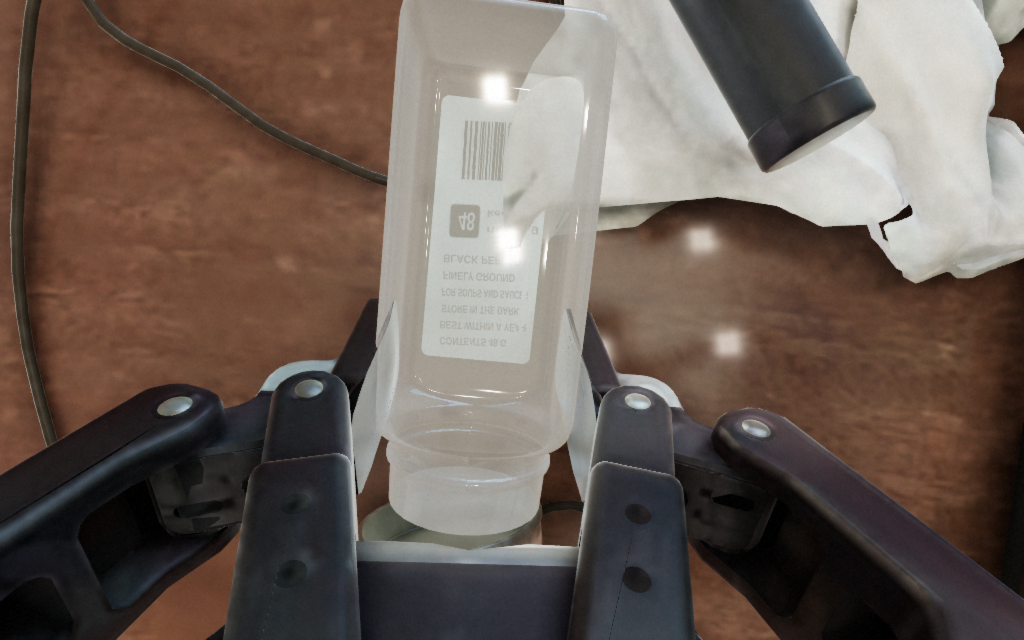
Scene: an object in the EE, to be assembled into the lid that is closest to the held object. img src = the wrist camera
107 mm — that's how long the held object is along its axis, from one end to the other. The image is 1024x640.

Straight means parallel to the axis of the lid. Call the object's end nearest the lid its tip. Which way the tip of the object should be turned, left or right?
It should be turned to the right.
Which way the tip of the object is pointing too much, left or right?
It points too much to the left.
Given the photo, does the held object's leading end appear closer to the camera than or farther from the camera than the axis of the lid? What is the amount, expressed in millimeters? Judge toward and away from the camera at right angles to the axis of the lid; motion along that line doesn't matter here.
2.5 mm closer
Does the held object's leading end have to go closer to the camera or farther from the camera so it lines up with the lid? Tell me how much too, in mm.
2.5 mm farther
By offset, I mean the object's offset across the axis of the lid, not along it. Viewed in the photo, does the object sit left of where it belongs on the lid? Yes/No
No
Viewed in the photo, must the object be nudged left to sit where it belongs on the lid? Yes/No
Yes
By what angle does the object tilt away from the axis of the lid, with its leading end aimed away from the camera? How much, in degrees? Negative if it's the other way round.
7
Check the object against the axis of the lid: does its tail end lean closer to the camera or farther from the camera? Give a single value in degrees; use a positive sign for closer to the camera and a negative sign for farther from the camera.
7
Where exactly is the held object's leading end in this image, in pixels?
[464, 497]
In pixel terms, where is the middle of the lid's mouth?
[451, 515]
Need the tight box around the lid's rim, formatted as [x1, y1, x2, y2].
[362, 487, 536, 553]
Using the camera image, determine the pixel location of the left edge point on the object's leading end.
[388, 494]
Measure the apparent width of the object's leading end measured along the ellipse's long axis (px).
150
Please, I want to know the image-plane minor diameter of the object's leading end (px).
67
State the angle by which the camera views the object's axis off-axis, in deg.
65
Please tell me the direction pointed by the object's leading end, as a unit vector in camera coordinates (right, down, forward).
[-0.10, 0.99, 0.11]
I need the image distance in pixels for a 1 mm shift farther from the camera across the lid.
1.4
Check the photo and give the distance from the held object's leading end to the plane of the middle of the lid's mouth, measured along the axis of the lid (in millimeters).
4.8
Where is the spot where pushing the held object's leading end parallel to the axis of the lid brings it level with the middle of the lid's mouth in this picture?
[466, 516]
